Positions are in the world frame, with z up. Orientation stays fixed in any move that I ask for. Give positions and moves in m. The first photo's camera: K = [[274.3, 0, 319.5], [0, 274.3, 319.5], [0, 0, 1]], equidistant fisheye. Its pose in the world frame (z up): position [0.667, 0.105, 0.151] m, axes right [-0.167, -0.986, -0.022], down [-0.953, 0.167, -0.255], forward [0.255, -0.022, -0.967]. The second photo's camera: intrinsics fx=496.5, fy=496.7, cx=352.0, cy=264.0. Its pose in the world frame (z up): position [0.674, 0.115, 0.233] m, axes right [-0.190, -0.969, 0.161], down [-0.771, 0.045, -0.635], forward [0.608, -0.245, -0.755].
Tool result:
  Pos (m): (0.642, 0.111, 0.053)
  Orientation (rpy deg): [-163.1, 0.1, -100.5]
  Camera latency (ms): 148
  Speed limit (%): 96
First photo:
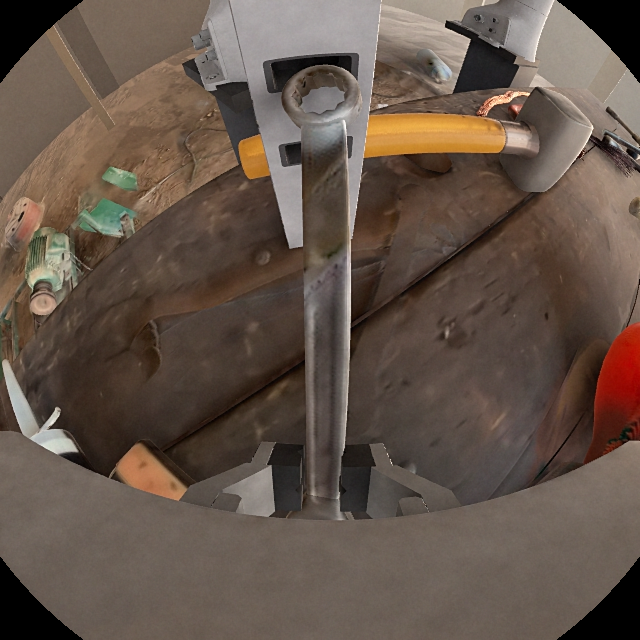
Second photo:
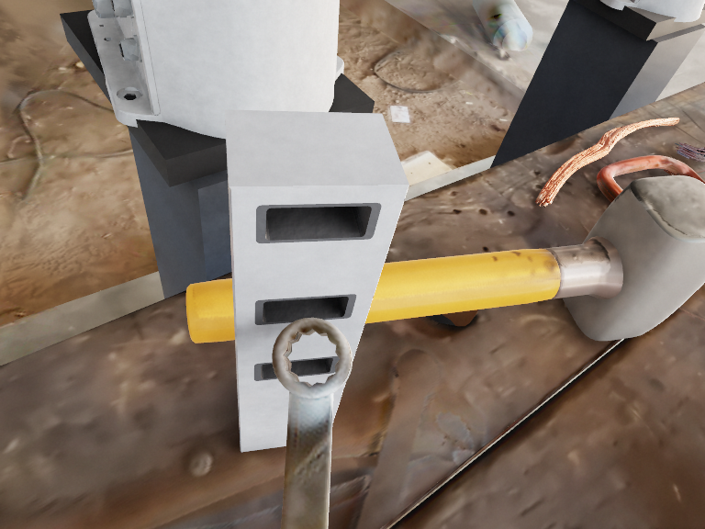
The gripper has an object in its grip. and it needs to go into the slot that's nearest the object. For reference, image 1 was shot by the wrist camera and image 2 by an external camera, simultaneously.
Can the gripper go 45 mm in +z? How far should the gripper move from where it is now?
(0.000, 0.000, 0.045)
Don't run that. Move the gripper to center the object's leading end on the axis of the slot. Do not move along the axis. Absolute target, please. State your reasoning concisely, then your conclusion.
Now at (0.642, 0.111, 0.053)
Move by (0.000, 0.002, -0.002)
x: 0.642 + 0.000 = 0.642
y: 0.111 + 0.002 = 0.113
z: 0.053 - 0.002 = 0.051
So: (0.642, 0.113, 0.051)
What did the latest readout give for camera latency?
148 ms
